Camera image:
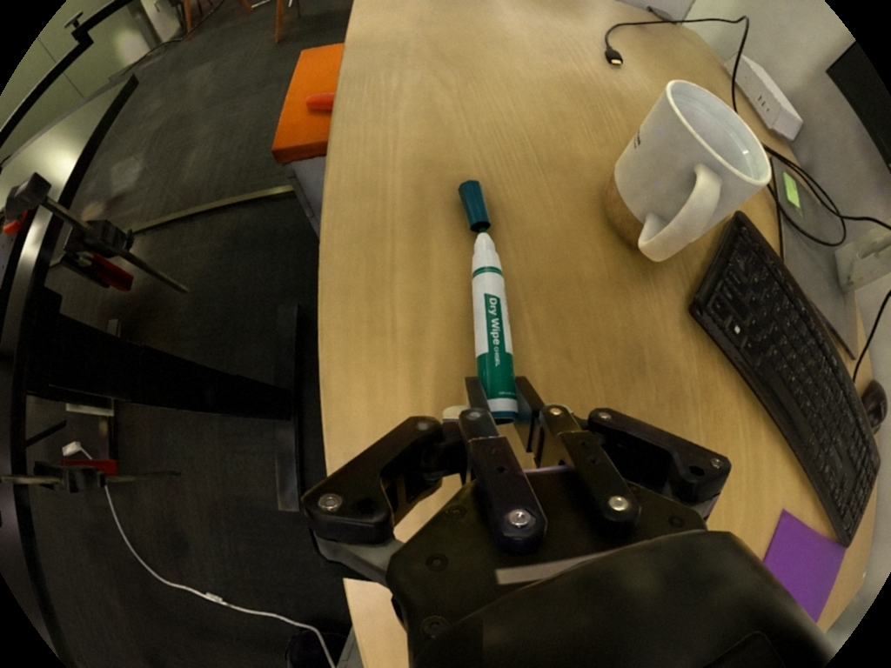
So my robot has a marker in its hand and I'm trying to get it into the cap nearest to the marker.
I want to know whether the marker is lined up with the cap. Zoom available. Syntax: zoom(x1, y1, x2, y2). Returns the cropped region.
zoom(420, 180, 520, 280)
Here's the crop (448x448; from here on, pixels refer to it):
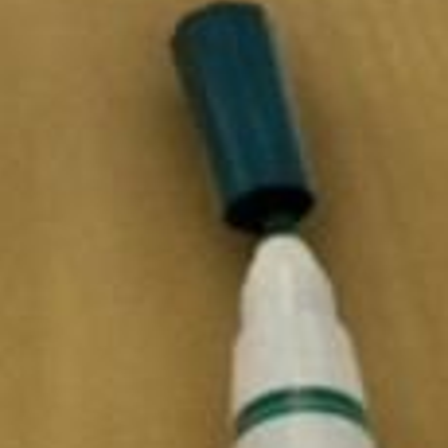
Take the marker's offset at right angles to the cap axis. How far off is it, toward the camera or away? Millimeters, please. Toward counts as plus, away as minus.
+10 mm
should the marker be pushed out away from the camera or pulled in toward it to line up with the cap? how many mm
pushed out away from the camera, 10 mm
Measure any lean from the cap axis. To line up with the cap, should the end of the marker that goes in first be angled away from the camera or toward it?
toward
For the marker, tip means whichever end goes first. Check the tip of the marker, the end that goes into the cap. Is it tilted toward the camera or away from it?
Away from it
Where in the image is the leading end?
(277, 216)
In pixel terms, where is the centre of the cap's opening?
(269, 209)
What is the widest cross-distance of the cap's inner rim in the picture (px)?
87 px
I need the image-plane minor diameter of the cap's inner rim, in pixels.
44 px
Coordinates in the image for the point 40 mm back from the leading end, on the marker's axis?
(300, 445)
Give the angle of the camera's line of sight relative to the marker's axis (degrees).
46.5°
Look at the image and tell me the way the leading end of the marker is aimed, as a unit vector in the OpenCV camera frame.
[-0.01, -0.90, 0.45]
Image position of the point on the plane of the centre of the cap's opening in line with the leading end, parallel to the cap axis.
(265, 174)
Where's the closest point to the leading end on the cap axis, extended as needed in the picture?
(280, 250)
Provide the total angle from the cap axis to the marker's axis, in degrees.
14.7°
